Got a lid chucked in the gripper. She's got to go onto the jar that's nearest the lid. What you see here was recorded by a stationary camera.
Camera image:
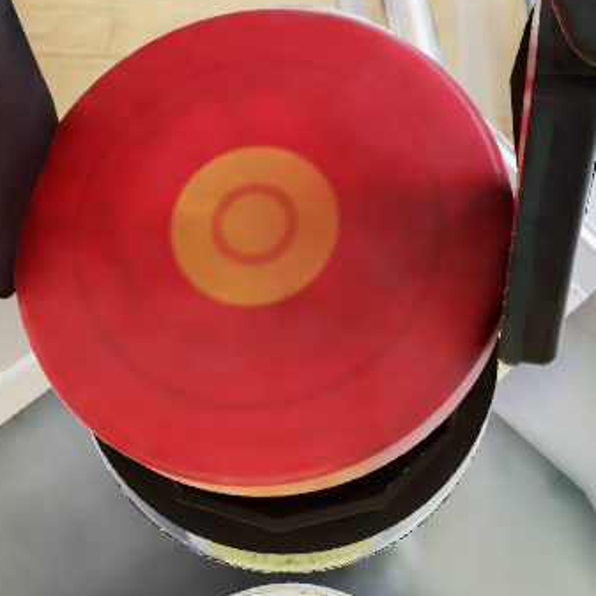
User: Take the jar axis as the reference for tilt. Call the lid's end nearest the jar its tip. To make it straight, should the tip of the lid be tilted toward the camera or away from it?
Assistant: The tip should be tilted 2° away from the camera.
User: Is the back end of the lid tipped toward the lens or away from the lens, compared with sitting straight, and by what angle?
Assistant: Away from the lens, 2°
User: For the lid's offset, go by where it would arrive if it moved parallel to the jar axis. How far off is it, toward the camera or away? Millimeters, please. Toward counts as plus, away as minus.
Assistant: -7 mm
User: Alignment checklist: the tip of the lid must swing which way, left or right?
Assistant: left
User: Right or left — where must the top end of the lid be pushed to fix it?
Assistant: It must be pushed to the right.
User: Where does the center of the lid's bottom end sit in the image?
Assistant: (269, 253)
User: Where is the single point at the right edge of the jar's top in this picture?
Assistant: (486, 296)
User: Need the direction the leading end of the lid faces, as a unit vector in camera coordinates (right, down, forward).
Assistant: [0.14, 0.30, 0.94]
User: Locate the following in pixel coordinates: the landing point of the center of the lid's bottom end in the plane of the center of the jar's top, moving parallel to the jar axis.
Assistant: (272, 275)
